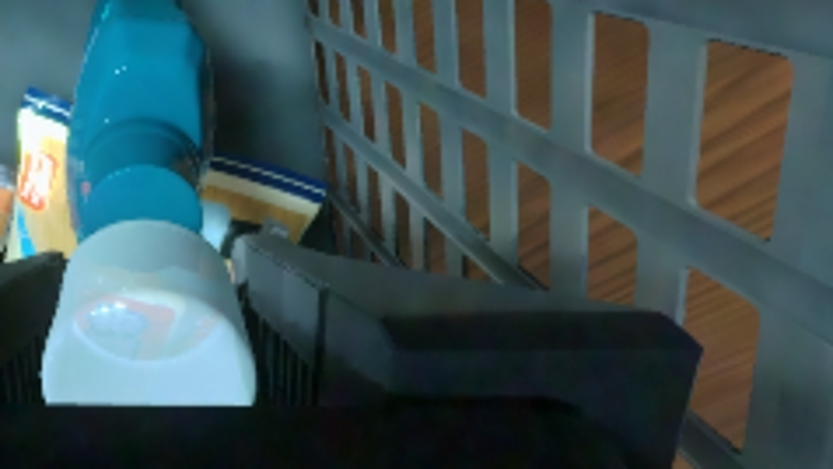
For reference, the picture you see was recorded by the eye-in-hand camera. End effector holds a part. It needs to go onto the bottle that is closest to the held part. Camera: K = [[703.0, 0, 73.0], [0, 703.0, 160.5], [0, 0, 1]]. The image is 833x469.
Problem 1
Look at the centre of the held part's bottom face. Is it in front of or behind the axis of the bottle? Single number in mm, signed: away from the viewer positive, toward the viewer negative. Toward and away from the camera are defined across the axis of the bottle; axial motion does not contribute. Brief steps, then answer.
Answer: Leading end at (145, 295), bottle at (142, 222)
Gap along the axis ≈ 20.4 mm
Pushed straight on, it lands at (142, 243)
Its miss has a component of 21.3 px away from the viewer
Scale that way ≈ 4.15 px/mm
Offset = 21.3 / 4.15 = 5.1 mm
Answer: 5.1
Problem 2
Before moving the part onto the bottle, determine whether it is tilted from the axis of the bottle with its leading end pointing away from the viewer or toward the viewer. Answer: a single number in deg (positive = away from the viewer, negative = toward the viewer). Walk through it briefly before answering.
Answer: If it were straight, the part would be seen about 33° from end-on
It's seen about 32° from end-on
Its back end leans 33 - 32 = 1° toward the viewer, so its leading end points away from the viewer
Answer: 1
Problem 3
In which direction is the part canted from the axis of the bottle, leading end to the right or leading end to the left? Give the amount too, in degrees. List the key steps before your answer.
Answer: Leading end at (145, 295)
20 mm back along its center line: (147, 362)
If it were straight, that would be at (149, 362)
The difference has a component of 1.9 px to the left
At about 6.17 px/mm, that's 1.9 / 6.17 = 0.3 mm
Its back end leans asin(0.3 / 20) = 1° that way, so its leading end points to the right
Answer: right, 1°
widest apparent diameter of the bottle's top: 120 px
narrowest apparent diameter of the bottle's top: 107 px
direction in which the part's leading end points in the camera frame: [0.08, -0.37, 0.93]
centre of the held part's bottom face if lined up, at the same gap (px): (145, 271)
